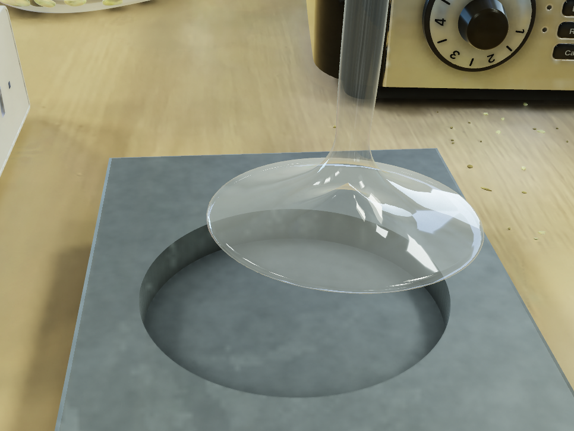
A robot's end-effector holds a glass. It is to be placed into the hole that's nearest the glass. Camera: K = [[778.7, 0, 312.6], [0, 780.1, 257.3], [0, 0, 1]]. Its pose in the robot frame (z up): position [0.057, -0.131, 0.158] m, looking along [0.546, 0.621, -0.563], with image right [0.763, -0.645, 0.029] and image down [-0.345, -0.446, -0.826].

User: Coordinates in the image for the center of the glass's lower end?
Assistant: (344, 219)
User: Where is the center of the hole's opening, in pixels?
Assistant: (295, 287)
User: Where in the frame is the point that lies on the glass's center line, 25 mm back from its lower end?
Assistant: (352, 139)
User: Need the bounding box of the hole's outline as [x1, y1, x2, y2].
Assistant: [138, 209, 450, 396]
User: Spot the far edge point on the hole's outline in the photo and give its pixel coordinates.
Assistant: (302, 209)
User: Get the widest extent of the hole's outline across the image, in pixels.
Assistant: 312
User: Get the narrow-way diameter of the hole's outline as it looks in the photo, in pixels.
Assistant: 187
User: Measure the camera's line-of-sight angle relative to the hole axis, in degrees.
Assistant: 53
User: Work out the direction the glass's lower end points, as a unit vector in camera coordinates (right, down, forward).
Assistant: [-0.06, 0.86, 0.51]
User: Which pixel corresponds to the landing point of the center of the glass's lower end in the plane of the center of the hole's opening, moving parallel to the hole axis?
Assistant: (343, 238)
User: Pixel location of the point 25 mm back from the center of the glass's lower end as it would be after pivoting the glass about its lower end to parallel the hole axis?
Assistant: (349, 141)
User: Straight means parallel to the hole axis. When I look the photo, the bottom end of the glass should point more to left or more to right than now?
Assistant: right
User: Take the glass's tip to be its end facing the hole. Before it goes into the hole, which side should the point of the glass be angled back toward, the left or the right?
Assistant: It should be angled back toward the right.
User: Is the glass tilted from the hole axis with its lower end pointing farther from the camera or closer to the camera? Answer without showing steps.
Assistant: closer
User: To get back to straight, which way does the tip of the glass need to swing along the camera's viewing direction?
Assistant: Away from the camera
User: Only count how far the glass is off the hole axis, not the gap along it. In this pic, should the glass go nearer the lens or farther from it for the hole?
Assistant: Nearer
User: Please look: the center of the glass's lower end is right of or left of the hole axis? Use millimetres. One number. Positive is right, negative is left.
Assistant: 12.9
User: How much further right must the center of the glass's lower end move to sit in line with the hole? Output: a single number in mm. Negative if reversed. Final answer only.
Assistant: -12.9
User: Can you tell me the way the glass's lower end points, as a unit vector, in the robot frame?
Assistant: [-0.06, -0.03, -1.00]
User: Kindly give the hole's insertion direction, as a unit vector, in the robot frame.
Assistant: [0.00, 0.00, -1.00]
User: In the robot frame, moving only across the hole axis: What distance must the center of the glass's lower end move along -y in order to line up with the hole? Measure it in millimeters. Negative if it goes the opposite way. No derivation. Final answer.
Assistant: 10.4
